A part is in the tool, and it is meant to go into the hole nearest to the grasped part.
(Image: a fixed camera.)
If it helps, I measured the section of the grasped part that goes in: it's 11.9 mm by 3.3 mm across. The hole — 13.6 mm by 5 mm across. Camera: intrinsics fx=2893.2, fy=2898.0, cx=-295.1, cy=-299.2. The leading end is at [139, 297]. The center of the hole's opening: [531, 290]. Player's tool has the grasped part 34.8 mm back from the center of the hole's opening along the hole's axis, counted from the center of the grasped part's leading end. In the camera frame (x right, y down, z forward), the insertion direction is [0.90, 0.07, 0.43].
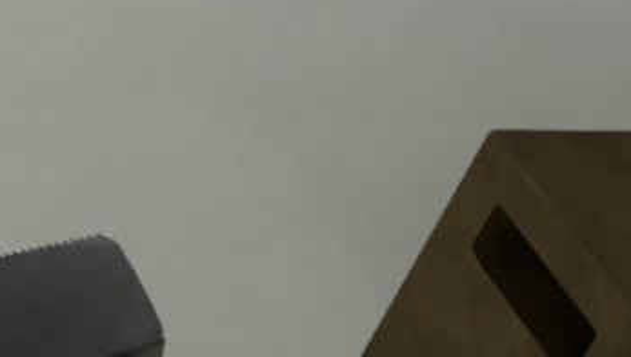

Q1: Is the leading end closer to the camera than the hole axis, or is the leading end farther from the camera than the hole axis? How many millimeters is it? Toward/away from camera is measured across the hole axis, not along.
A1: 0.1 mm farther
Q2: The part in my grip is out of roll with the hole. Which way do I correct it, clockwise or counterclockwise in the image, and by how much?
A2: Counterclockwise, by 4°.
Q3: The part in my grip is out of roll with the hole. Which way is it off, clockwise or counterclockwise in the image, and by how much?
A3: Clockwise, by 4°.
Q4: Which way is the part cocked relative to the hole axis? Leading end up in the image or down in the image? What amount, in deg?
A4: 13 deg up
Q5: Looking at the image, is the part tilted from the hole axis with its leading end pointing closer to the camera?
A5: yes
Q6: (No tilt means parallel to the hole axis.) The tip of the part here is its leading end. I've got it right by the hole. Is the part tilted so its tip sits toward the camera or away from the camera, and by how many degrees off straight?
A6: Tip toward the camera, 16°
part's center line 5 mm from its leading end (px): [72, 316]
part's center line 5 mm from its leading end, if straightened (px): [78, 298]
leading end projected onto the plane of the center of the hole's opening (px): [531, 288]
